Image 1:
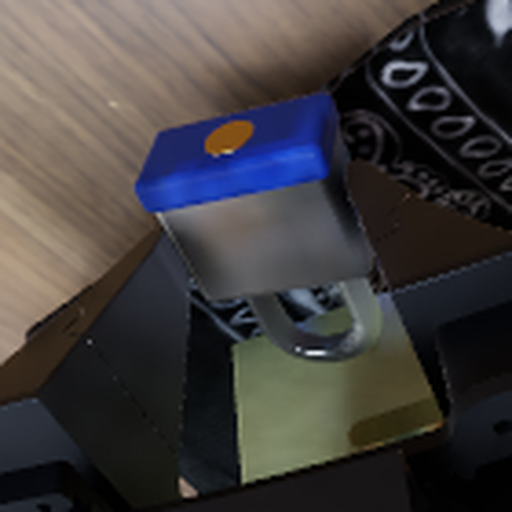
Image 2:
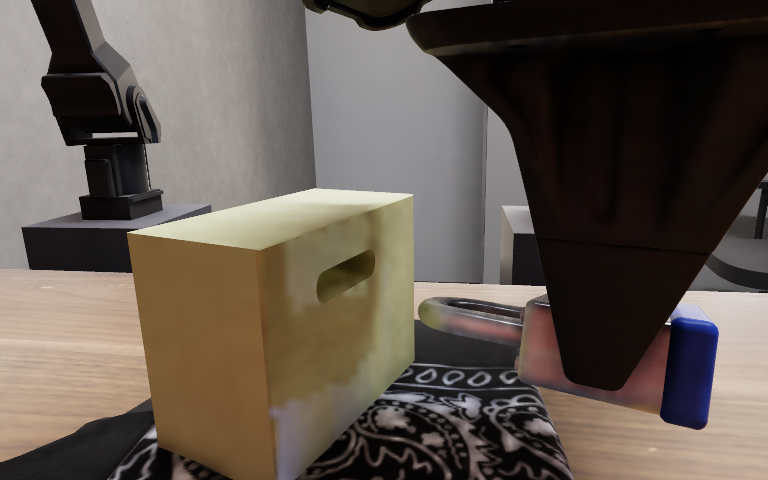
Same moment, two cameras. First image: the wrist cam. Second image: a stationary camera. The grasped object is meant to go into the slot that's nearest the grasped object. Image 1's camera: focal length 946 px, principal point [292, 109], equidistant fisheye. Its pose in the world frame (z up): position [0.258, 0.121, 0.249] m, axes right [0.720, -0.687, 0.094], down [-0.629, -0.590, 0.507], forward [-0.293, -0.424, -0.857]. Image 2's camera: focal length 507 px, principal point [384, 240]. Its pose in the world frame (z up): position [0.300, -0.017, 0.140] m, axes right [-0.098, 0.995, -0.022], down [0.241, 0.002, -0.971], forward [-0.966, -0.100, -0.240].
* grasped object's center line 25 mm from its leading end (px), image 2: [506, 323]
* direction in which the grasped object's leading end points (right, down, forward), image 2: [-0.88, -0.11, 0.47]
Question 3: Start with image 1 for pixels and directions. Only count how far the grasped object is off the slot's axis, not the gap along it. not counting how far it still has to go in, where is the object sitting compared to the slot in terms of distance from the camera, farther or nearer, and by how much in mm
farther, 12.4 mm
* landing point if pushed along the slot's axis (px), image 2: [366, 298]
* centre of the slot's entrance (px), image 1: [407, 418]
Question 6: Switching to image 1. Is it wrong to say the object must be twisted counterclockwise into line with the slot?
No
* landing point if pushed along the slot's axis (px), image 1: [363, 400]
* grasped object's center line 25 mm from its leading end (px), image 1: [305, 289]
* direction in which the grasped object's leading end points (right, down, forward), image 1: [0.35, 0.79, 0.49]
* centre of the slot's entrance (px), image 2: [348, 274]
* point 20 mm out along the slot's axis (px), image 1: [383, 371]
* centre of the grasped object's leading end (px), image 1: [340, 357]
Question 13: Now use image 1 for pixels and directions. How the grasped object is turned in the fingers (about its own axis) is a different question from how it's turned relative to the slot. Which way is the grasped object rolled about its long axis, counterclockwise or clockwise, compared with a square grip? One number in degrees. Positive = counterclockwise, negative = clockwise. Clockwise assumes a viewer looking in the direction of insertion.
-12
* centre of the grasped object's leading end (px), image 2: [421, 307]
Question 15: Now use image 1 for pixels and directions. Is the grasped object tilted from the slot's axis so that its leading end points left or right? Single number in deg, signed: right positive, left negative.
-1
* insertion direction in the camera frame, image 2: [-0.88, -0.09, 0.46]
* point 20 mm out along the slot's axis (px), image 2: [411, 283]
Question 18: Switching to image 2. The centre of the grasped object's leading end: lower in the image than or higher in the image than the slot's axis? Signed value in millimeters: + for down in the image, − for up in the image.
+6.1
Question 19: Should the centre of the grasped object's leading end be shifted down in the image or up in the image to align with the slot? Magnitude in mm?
6.1 mm up
